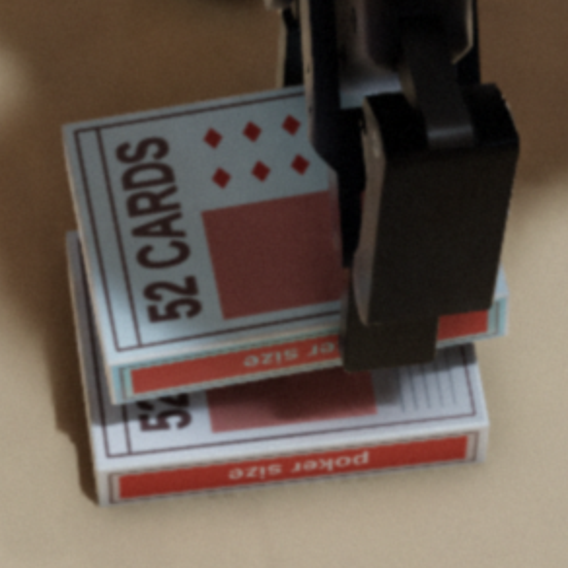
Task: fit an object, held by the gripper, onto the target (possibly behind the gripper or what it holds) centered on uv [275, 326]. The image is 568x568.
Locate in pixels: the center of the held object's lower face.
(285, 251)
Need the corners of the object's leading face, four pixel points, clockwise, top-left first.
(66, 167), (448, 103), (508, 337), (112, 407)
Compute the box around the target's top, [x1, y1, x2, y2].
[63, 188, 491, 471]
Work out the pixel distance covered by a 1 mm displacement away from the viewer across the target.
3.7
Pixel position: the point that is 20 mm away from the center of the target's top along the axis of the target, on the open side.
(276, 279)
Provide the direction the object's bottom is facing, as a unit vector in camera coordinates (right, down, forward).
[-0.02, 0.53, 0.85]
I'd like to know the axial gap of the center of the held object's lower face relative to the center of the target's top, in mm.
20 mm
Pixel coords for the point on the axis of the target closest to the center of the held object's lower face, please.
(276, 278)
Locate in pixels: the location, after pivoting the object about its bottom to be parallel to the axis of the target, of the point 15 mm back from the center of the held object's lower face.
(285, 215)
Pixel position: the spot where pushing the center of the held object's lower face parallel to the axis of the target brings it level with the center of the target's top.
(284, 299)
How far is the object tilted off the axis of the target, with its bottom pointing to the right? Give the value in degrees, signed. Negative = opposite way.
2.4
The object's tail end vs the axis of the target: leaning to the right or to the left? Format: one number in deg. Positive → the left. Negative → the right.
2.4
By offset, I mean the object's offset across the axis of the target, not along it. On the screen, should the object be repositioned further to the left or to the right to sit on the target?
It should be repositioned further to the left.
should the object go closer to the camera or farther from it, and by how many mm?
closer to the camera, 7 mm
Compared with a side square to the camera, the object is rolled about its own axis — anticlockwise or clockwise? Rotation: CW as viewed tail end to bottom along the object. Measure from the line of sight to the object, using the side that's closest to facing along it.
anticlockwise
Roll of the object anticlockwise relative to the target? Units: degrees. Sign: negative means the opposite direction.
2.7
